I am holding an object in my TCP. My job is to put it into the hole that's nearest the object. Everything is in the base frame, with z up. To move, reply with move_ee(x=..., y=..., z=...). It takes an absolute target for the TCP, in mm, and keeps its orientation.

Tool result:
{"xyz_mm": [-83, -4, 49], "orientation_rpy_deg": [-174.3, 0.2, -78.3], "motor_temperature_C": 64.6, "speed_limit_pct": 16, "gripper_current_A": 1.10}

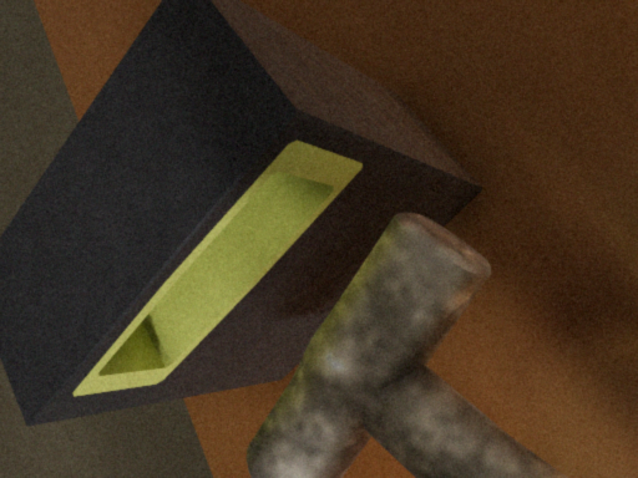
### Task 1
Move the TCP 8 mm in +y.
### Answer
move_ee(x=-83, y=4, z=49)

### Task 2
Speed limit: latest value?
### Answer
16%
